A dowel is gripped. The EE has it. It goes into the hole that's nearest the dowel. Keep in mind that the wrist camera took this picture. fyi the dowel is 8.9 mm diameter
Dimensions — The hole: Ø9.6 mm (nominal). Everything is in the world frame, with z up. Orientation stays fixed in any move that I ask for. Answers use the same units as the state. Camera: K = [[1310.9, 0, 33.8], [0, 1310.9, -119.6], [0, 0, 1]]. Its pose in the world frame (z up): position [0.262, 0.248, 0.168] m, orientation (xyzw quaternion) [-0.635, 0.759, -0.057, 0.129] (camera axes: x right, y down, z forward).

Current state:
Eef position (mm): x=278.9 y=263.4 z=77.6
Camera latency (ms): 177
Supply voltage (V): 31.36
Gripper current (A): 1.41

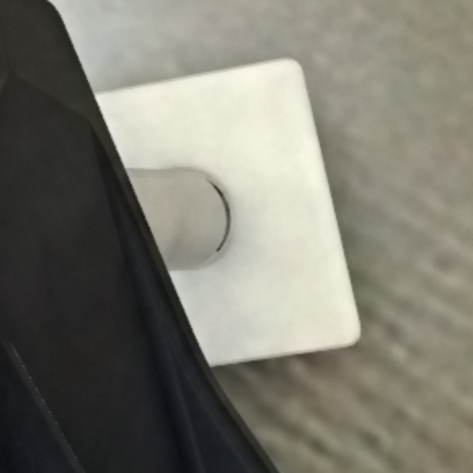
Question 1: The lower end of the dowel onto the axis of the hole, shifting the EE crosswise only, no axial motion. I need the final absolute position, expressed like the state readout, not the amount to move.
x=278.9 y=263.1 z=77.6
